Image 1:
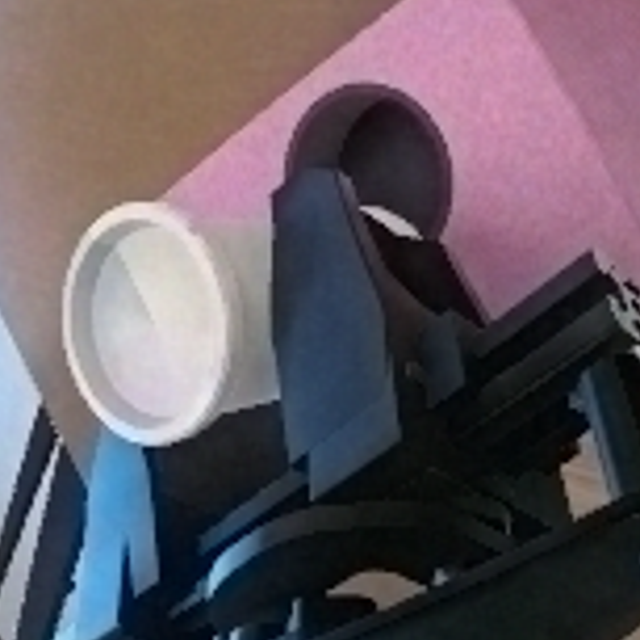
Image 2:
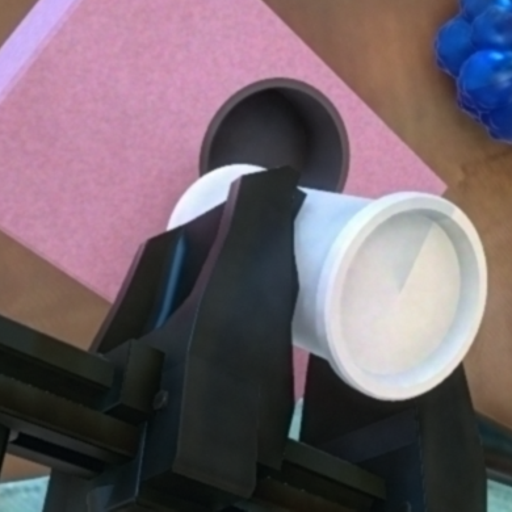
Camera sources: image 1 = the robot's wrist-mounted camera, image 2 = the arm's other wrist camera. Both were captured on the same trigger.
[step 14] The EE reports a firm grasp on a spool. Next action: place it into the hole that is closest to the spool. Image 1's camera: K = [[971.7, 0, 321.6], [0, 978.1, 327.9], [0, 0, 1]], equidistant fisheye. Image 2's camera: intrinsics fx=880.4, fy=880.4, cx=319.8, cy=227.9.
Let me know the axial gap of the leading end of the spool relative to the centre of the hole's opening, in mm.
12.9
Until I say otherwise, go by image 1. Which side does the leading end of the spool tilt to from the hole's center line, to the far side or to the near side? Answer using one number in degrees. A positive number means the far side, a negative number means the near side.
-1
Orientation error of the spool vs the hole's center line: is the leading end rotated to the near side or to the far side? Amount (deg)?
1° to the near side
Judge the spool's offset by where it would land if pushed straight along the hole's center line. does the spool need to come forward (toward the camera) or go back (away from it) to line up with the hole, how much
back, 2.7 mm
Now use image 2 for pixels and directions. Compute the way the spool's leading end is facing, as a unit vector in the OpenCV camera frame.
[-0.57, -0.14, 0.81]
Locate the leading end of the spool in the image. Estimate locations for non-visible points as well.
(237, 244)
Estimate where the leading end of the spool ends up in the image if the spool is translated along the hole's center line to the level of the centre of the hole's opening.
(209, 229)
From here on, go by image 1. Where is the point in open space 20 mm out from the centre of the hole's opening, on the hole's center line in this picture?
(298, 189)
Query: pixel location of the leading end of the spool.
(363, 299)
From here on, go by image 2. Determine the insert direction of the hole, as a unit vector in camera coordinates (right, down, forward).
[-0.49, -0.21, 0.84]
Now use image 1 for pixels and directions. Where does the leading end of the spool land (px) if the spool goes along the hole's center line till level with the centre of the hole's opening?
(401, 286)
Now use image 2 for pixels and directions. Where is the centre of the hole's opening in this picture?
(277, 162)
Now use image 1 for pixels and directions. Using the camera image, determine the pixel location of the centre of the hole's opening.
(364, 180)
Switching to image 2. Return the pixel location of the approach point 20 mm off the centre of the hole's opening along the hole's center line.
(327, 179)
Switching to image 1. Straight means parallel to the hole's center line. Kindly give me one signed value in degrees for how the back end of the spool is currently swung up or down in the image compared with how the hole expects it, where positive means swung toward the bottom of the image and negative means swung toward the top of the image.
-6°
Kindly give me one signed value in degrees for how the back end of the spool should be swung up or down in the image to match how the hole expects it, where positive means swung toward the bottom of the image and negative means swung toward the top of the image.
+6°
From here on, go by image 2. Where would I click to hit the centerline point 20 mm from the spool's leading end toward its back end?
(296, 262)
